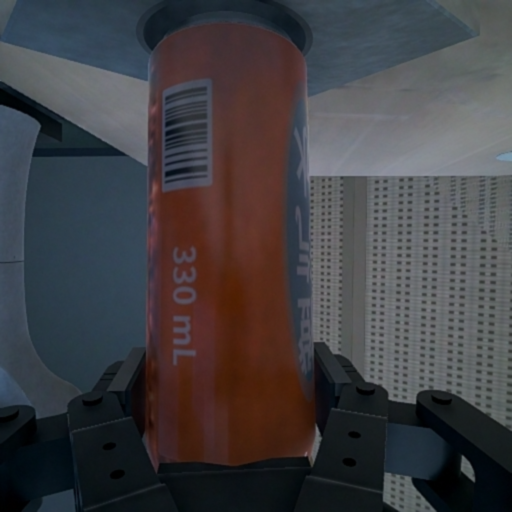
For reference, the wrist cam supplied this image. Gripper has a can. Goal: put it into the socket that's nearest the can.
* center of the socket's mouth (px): x=225, y=43
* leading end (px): x=228, y=54
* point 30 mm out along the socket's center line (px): x=225, y=126
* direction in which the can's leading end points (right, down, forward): [-0.01, -1.00, 0.08]
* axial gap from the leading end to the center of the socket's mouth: 4 mm
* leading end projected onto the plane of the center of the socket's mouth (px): x=228, y=43
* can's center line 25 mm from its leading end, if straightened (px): x=228, y=123
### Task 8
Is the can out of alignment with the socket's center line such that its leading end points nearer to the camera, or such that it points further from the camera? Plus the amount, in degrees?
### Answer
7 deg further
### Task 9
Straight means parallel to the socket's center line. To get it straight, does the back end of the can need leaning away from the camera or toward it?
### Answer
Away from the camera
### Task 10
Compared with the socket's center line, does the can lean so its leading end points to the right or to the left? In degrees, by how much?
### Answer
1 deg left
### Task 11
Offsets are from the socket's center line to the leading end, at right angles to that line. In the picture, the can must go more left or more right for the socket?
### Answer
More left
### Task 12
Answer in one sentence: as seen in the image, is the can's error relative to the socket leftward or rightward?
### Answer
Its error is rightward.
